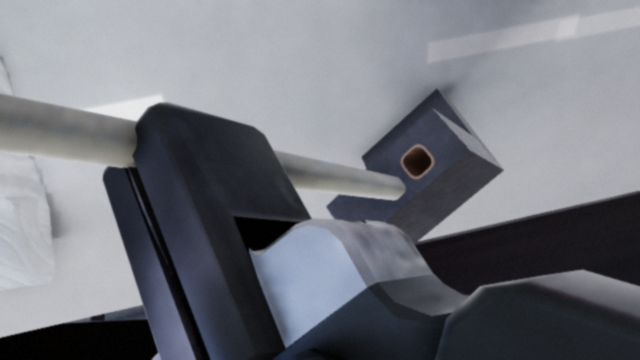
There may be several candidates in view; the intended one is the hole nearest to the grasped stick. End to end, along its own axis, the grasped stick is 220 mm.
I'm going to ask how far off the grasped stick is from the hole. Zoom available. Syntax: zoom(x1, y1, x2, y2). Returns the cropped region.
zoom(320, 120, 480, 280)
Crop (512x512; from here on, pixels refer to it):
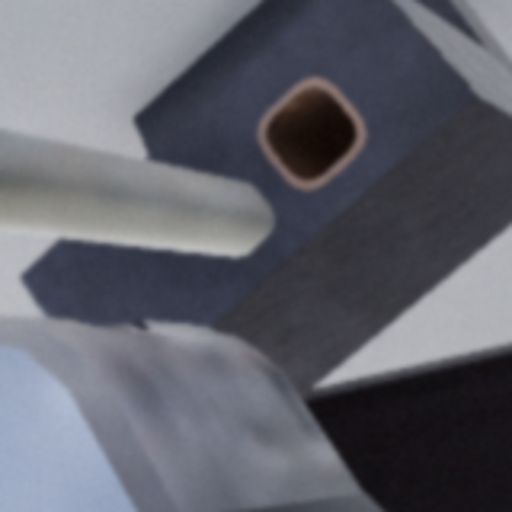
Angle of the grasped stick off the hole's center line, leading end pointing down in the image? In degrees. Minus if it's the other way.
-1
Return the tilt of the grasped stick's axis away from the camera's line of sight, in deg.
26
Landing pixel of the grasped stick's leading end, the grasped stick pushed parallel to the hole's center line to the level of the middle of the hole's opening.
(284, 228)
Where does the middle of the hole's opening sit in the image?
(310, 133)
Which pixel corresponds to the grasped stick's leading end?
(244, 220)
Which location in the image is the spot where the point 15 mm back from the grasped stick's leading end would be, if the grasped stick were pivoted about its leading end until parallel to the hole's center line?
(169, 204)
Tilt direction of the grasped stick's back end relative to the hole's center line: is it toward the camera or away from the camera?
away
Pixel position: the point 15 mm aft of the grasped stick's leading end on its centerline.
(159, 205)
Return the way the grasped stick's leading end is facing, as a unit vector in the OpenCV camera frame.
[0.57, 0.09, 0.81]
